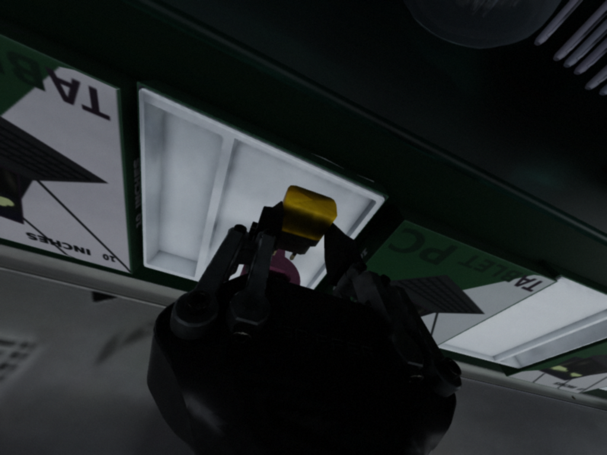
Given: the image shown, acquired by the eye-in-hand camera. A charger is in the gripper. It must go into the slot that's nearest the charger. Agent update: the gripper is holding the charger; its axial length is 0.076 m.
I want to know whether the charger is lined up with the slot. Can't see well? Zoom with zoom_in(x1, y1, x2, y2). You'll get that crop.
zoom_in(210, 170, 370, 330)
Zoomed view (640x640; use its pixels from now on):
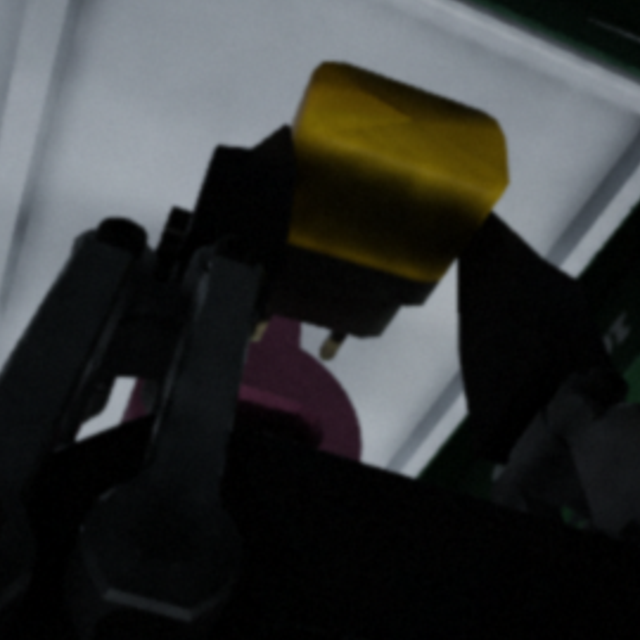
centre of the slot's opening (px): (252, 415)
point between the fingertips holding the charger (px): (377, 173)

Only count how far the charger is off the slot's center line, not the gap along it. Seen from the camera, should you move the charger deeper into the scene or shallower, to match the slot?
Deeper

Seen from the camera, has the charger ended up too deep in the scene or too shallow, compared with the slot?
Too shallow
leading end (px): (287, 347)

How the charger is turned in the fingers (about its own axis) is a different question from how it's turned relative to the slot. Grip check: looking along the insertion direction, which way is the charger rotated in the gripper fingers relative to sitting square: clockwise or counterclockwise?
Counterclockwise

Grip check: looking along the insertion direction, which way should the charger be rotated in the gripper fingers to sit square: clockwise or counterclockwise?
Clockwise

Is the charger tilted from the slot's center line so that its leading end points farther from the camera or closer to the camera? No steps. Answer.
farther
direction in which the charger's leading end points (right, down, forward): [-0.36, 0.62, 0.69]

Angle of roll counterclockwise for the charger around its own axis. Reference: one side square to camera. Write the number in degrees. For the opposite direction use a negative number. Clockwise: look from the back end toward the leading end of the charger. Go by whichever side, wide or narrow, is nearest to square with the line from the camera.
17
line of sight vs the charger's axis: 37°
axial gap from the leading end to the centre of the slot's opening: 30.5 mm
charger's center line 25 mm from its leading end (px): (321, 286)
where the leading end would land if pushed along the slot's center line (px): (248, 423)
